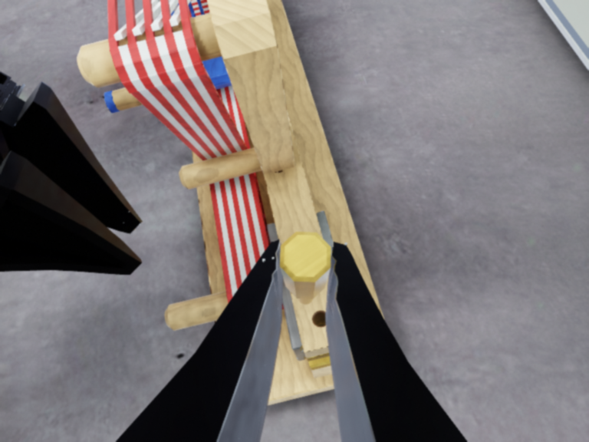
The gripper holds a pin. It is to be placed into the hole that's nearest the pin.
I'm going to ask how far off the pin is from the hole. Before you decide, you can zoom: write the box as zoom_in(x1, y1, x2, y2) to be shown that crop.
zoom_in(230, 230, 360, 360)
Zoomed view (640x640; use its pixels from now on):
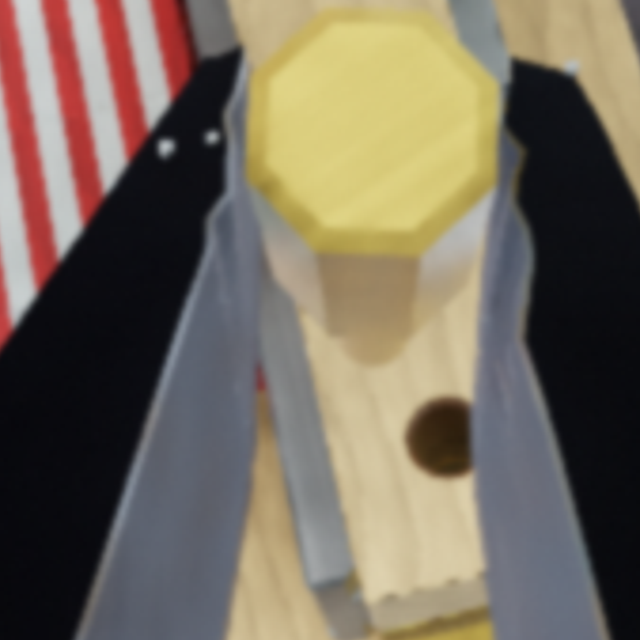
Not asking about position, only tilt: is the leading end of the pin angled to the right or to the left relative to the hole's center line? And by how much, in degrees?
Left, 2°
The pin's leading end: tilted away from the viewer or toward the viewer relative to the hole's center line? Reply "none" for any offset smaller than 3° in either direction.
Away
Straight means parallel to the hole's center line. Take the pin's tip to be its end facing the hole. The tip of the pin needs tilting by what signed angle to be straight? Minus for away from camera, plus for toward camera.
+13°
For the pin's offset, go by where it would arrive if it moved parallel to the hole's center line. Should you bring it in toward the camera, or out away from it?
Out away from it
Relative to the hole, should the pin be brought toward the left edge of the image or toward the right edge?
It should be brought toward the right edge.
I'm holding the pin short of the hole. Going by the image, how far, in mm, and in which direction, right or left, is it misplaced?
3.9 mm, left
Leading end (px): x=372, y=329
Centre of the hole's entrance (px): x=447, y=437
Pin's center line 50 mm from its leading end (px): x=372, y=221
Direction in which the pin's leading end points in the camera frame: [0.02, 0.28, 0.96]
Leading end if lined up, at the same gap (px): x=417, y=297
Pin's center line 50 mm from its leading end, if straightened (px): x=294, y=45
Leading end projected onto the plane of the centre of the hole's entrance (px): x=409, y=464
